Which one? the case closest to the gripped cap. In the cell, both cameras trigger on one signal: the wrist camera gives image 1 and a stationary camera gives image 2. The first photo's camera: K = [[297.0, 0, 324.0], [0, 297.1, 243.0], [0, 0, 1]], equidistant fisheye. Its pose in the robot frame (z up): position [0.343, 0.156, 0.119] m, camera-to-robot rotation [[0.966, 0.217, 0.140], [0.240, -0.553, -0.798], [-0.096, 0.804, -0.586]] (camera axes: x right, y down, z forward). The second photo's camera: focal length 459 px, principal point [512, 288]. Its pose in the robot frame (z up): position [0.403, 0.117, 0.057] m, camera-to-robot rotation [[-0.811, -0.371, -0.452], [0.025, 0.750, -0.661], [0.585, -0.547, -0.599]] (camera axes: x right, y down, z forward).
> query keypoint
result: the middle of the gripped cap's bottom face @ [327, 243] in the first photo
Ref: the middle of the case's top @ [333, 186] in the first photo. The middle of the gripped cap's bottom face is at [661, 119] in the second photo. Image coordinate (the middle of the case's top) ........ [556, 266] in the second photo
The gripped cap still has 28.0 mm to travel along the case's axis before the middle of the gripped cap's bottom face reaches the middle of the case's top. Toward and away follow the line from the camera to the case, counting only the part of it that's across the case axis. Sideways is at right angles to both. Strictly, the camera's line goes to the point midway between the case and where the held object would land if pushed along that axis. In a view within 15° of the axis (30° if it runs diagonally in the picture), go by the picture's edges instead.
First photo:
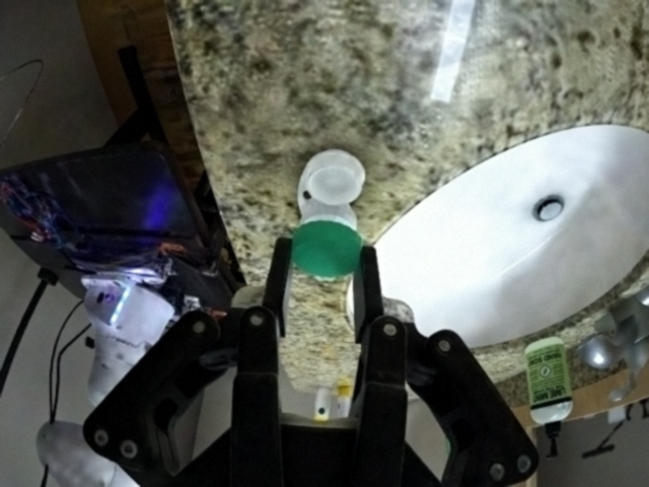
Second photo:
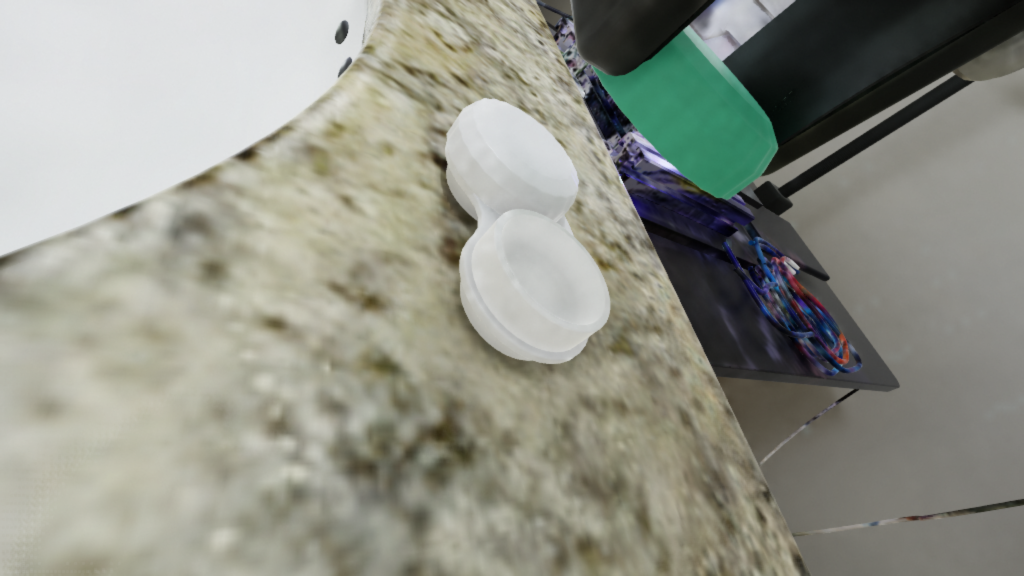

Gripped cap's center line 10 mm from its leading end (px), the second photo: [717, 66]
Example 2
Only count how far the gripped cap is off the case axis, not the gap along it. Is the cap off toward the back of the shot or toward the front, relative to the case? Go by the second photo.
Toward the back
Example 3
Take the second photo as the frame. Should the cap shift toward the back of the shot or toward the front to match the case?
Toward the front
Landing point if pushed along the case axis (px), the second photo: [546, 232]
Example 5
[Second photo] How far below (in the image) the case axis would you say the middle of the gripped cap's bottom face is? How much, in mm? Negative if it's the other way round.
-5.8
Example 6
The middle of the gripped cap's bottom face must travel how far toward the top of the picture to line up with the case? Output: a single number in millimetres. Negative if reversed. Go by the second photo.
-5.8
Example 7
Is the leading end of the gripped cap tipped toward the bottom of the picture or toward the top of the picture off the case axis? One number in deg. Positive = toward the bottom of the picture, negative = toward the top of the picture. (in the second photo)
-1
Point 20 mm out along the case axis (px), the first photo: [330, 217]
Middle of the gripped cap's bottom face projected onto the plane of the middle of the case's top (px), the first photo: [332, 198]
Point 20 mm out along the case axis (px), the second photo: [639, 191]
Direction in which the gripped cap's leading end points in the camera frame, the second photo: [-0.60, 0.54, 0.59]
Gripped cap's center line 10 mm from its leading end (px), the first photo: [324, 262]
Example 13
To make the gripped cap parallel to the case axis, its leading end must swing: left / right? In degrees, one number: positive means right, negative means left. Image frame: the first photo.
-1
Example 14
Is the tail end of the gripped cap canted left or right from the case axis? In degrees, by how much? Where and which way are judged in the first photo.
1 deg left
